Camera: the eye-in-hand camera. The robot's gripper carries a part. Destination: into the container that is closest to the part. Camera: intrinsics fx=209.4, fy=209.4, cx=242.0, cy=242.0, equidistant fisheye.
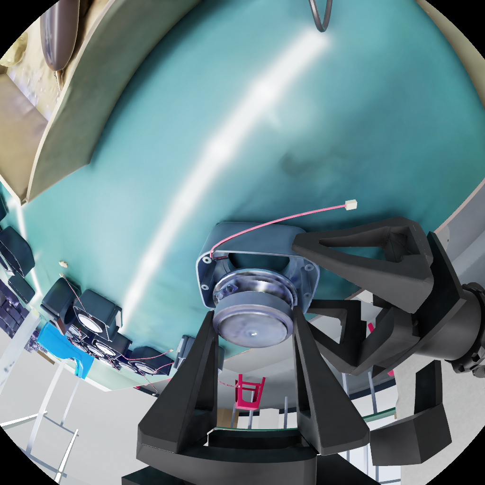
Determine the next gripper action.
It's lined up and straight, so slide it straight in.
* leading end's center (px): [255, 297]
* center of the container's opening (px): [256, 287]
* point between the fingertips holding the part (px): [253, 312]
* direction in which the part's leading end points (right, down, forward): [0.11, -0.56, 0.82]
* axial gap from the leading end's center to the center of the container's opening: 8.7 mm
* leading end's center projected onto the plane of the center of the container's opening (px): [256, 287]
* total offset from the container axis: 0.1 mm
